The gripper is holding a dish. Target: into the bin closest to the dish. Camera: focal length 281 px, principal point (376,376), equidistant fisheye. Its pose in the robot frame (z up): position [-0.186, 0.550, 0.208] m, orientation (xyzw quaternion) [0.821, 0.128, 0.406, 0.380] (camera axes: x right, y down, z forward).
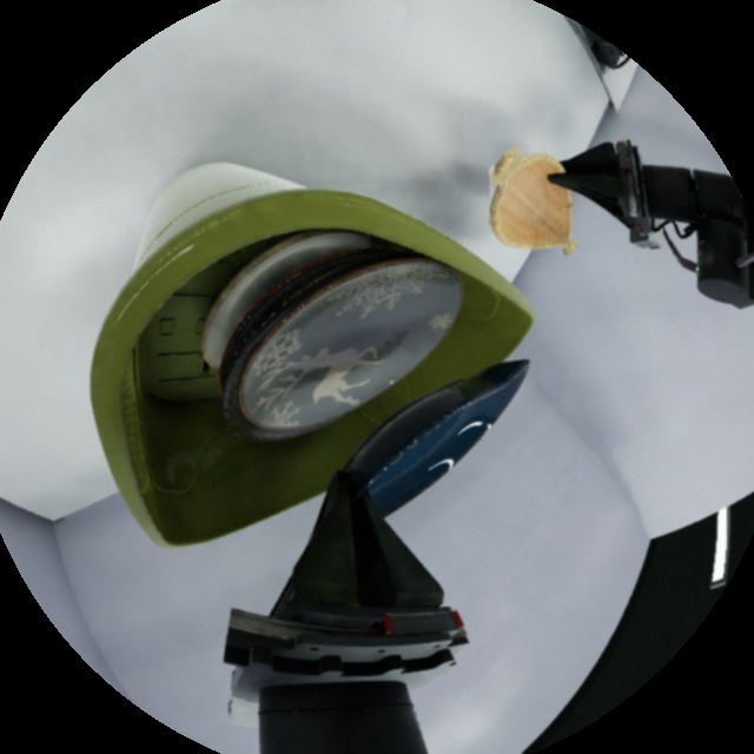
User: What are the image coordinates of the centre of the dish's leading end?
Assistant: (400,440)
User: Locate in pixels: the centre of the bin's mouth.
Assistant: (392,425)
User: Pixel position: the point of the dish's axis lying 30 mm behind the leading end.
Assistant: (427,470)
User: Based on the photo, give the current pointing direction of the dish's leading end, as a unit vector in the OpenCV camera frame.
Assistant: [-0.59, -0.63, 0.51]
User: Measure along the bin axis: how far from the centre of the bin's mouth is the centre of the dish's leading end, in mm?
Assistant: 18.1 mm
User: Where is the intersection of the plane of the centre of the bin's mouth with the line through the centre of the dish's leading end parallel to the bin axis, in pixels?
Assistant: (386,421)
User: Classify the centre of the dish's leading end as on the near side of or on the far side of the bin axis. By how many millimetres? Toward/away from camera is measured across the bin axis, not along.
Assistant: Can't tell exactly from this view: probably between 26.0 mm to the near side and 8.0 mm to the near side. A closer look or another angle would help.
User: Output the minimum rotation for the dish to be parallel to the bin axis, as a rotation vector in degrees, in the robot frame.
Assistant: [8, 4, 0]
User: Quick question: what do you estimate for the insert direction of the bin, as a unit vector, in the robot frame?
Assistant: [0.00, 0.00, -1.00]
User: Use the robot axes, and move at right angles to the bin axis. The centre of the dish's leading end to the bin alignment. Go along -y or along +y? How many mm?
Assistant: -y, 11.4 mm
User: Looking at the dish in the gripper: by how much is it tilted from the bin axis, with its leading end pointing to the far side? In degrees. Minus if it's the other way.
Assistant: 8
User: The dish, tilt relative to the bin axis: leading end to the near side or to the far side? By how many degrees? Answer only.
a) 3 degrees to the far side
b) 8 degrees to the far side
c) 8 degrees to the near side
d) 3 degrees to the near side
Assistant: b
